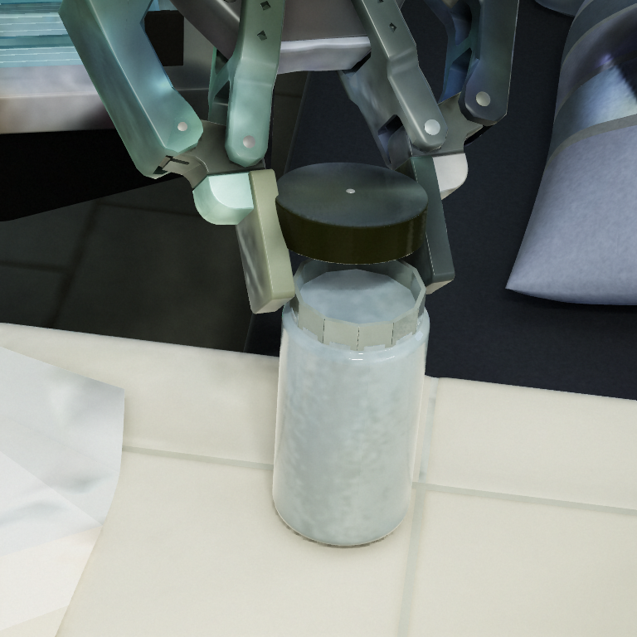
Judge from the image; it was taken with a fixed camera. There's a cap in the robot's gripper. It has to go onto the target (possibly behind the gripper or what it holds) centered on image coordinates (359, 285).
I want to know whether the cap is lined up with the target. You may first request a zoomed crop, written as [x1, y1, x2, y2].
[230, 150, 520, 440]
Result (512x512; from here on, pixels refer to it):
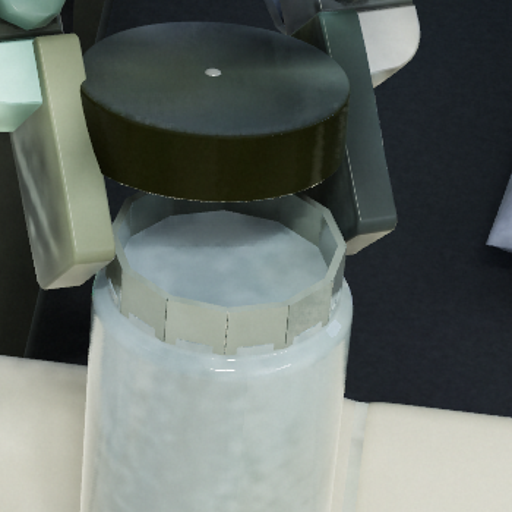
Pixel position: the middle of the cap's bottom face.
[208, 143]
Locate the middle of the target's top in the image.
[228, 239]
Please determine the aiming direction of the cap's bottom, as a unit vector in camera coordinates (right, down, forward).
[-0.05, 0.89, 0.46]
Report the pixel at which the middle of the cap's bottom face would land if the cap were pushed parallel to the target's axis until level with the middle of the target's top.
[203, 201]
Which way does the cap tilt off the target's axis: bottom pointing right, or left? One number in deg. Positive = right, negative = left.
1
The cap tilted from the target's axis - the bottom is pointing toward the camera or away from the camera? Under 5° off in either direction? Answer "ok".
Toward
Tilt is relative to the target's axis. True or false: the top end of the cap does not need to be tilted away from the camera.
True
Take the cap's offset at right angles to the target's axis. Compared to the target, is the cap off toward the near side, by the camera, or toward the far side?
Toward the far side, 10.0 mm.
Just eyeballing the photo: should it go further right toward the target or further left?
It should go further right.
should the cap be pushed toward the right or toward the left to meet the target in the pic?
toward the right
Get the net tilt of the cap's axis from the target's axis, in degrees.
10°
